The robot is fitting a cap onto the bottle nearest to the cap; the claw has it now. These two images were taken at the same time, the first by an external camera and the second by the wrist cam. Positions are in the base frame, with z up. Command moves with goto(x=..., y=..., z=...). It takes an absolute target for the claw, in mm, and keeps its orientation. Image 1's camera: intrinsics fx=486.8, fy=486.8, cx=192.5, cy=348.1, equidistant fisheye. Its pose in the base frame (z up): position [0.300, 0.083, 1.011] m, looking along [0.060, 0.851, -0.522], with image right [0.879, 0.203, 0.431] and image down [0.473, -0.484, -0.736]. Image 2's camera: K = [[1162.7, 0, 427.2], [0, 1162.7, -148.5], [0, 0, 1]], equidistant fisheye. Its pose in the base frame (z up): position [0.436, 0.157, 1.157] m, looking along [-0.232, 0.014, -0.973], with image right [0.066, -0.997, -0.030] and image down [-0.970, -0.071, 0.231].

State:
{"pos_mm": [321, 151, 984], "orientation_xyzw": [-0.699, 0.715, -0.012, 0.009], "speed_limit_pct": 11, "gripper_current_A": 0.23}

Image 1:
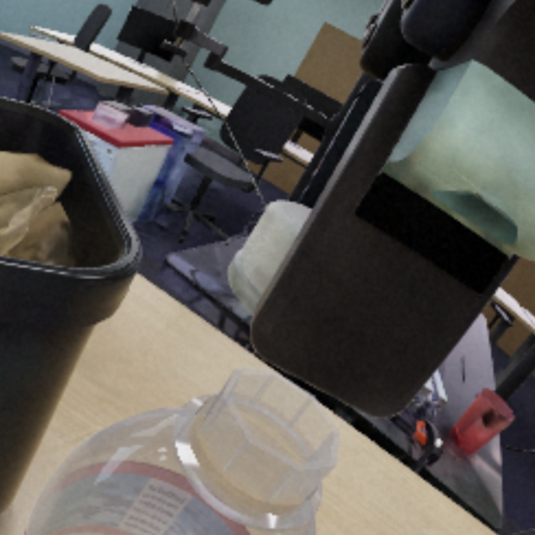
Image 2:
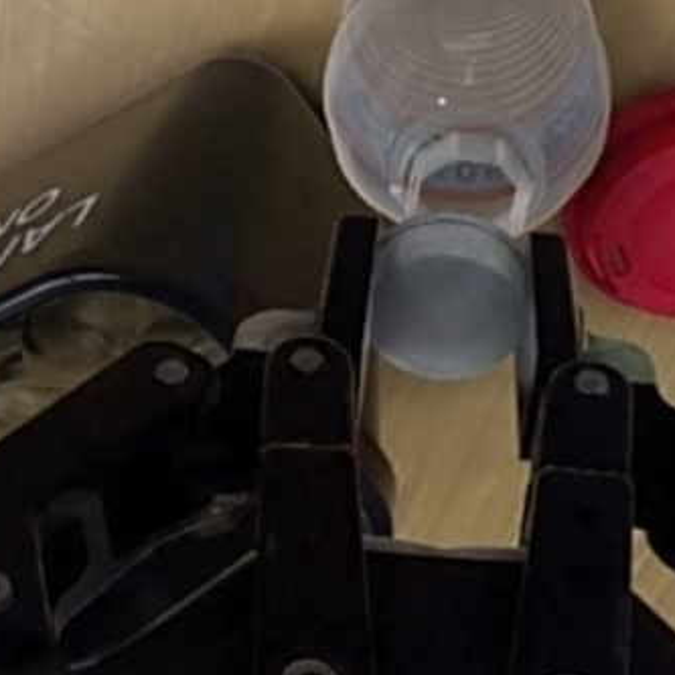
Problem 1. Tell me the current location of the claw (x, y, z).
[321, 151, 984]
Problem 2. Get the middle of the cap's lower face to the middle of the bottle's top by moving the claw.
goto(x=327, y=148, z=968)
